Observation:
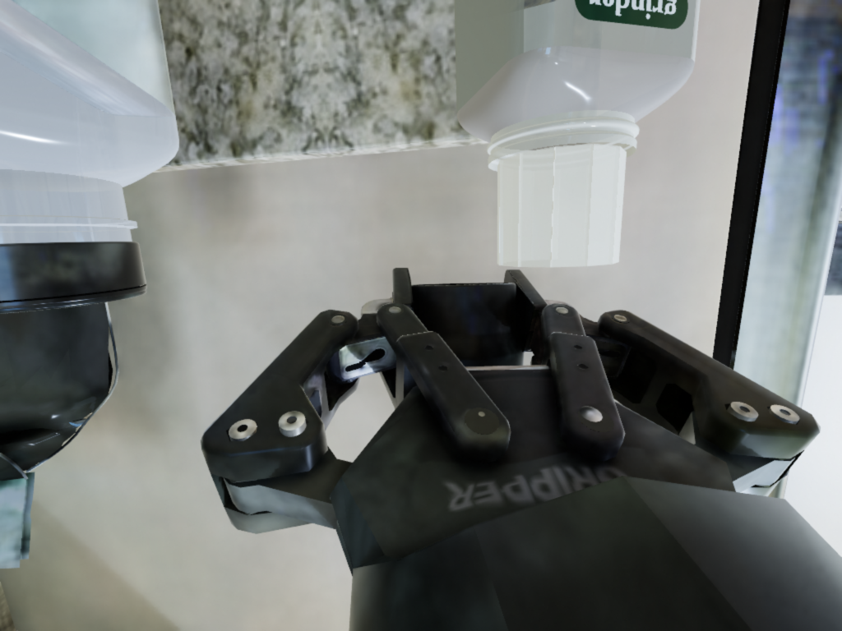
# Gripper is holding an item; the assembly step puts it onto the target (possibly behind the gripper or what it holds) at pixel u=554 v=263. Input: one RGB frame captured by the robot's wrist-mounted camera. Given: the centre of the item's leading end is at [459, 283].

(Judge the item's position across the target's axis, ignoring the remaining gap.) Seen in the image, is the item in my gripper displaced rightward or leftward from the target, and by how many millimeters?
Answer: Leftward, 36.5 mm
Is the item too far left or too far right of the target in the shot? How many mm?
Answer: Left, 36.5 mm
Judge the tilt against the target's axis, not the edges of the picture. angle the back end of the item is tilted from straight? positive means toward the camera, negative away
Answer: +6°
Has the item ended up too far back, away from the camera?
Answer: Yes
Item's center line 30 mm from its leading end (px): [460, 352]
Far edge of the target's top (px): [547, 259]
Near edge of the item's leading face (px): [452, 285]
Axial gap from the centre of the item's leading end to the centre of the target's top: 9.1 mm
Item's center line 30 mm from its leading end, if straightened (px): [460, 350]
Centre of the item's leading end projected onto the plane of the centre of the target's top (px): [459, 262]
